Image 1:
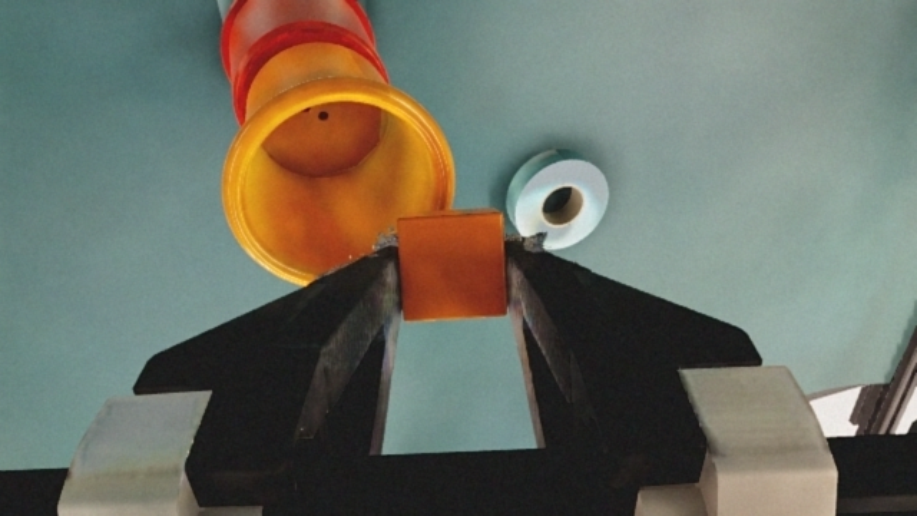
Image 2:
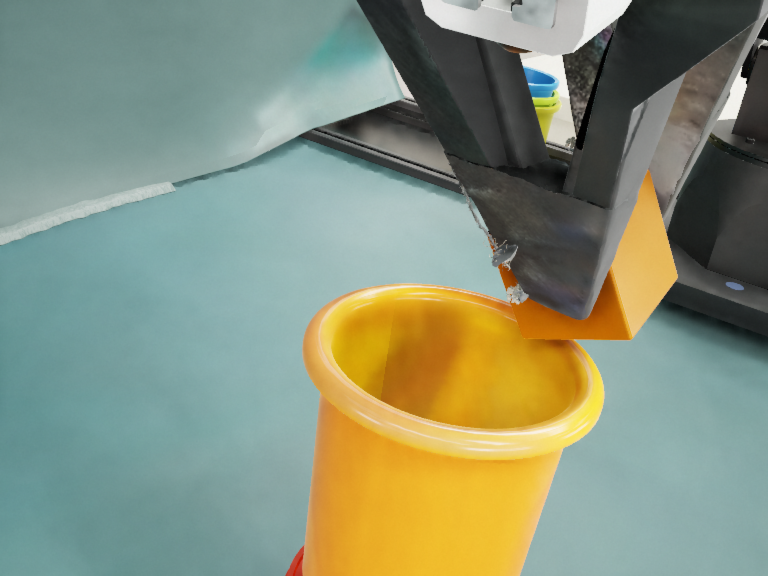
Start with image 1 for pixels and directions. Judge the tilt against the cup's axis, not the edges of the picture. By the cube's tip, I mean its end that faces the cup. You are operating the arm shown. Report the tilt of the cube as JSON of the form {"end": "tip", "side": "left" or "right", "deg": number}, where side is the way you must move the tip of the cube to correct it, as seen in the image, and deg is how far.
{"end": "tip", "side": "left", "deg": 6}
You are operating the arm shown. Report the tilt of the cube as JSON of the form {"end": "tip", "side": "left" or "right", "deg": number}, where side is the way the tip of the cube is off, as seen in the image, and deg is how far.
{"end": "tip", "side": "right", "deg": 6}
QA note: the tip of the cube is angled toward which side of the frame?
Right
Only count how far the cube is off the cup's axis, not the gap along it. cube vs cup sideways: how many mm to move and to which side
19.9 mm, left
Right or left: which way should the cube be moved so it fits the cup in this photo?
left
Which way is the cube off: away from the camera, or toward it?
away
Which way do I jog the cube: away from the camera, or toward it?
toward
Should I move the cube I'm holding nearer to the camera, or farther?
I should move it nearer.
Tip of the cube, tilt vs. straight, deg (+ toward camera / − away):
-29°
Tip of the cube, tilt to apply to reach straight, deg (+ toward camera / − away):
29°
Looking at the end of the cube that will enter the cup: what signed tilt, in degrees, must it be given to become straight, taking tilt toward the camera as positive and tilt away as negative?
29°
